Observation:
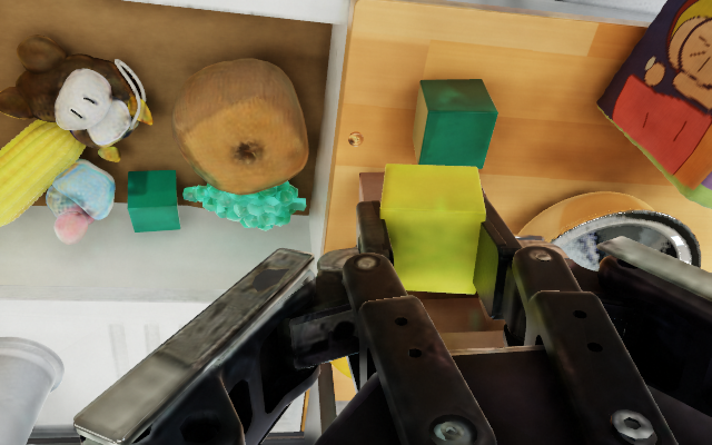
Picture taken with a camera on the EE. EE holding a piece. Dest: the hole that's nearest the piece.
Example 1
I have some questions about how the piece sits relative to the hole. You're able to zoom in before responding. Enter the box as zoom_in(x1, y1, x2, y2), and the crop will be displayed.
zoom_in(270, 120, 580, 430)
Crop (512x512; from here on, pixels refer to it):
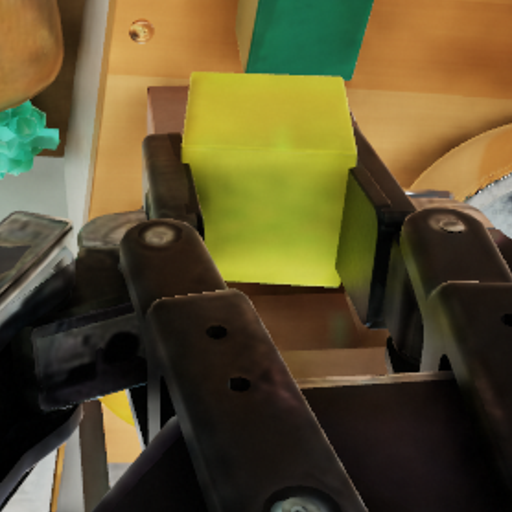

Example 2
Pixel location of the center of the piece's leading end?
(258, 237)

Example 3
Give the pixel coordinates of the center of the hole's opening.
(292, 290)

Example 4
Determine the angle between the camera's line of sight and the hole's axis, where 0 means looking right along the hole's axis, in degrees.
48

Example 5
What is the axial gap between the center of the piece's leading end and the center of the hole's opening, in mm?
13

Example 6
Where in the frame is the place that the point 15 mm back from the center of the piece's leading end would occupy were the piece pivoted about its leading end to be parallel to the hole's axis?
(264, 176)

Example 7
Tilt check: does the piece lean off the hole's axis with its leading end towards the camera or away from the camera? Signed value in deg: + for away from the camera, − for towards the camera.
-2

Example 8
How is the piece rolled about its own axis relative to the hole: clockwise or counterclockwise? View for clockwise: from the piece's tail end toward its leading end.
Clockwise

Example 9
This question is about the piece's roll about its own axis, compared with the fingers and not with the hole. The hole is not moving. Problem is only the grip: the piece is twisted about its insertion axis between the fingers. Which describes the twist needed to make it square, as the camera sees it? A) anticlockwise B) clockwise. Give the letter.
A

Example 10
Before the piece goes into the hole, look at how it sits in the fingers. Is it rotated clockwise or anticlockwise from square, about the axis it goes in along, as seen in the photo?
It's rotated clockwise from square.

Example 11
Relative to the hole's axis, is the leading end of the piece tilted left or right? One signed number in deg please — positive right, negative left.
1
